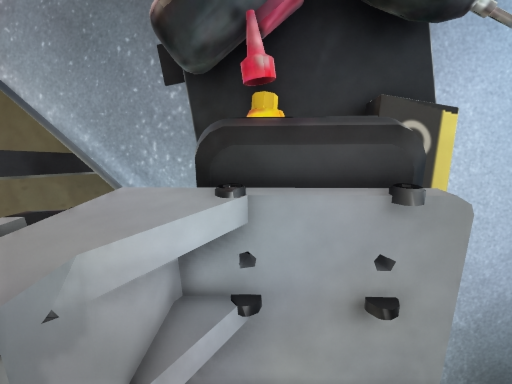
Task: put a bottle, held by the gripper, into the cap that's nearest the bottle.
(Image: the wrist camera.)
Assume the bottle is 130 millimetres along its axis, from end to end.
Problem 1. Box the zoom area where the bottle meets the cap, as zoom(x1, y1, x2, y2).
zoom(220, 40, 320, 140)
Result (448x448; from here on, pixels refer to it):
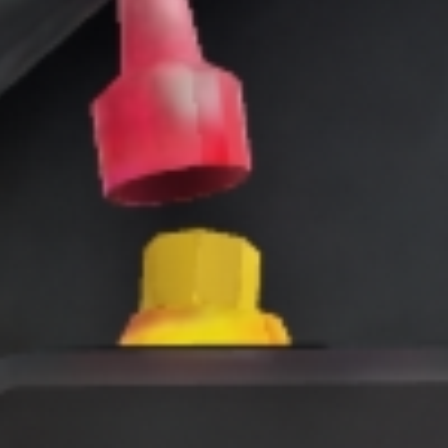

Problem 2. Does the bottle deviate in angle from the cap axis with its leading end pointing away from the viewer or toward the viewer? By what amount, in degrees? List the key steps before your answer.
If it were straight, the bottle would be seen about 81° from end-on
It's seen about 70° from end-on
Its rear end leans 81 - 70 = 11° toward the viewer, so its leading end points away from the viewer
Final answer: 11 degrees away

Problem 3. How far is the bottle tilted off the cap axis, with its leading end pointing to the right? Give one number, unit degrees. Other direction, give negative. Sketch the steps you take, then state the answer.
Leading end at (201, 252)
10 mm back along its center line: (197, 327)
If it were straight, that would be at (210, 329)
The difference has a component of 12.5 px to the left
At about 7.48 px/mm, that's 12.5 / 7.48 = 1.7 mm
Its rear end leans asin(1.7 / 10) = 10° that way, so its leading end points to the right
Final answer: 10
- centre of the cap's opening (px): (177, 183)
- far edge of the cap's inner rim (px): (179, 197)
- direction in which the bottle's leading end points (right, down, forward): [0.05, -1.00, -0.01]
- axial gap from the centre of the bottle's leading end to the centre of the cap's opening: 9.6 mm
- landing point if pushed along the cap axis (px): (193, 175)
